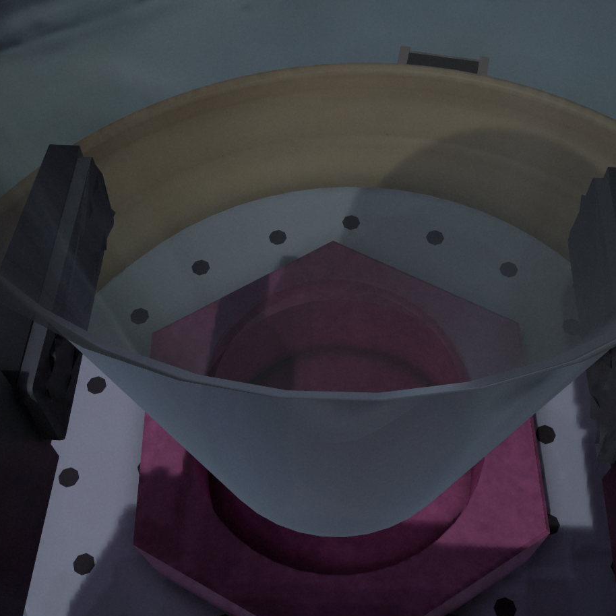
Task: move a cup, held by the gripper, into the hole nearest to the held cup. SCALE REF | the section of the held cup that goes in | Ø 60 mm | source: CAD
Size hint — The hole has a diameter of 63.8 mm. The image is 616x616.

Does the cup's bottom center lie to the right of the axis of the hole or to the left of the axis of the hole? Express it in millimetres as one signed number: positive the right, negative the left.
-0.1

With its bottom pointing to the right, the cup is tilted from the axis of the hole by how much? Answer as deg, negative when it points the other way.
-0.7

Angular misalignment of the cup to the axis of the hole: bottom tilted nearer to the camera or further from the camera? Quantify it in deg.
Further, 4.2°

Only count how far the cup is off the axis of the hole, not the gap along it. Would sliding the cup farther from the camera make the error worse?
Yes

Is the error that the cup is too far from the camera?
Yes

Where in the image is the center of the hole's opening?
[338, 425]

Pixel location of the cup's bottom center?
[337, 401]

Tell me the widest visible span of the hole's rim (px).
295 px

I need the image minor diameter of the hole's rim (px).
274 px

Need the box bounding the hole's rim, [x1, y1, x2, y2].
[192, 299, 486, 574]

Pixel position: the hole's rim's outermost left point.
[191, 429]

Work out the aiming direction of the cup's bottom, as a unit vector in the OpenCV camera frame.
[0.00, 0.40, 0.92]

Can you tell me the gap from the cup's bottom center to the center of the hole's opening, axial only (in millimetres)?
11.4 mm

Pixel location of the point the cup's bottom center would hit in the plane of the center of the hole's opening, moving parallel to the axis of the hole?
[338, 423]

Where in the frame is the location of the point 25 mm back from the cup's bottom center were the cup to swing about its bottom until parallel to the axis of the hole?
[336, 345]

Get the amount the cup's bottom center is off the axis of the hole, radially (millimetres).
0.6 mm
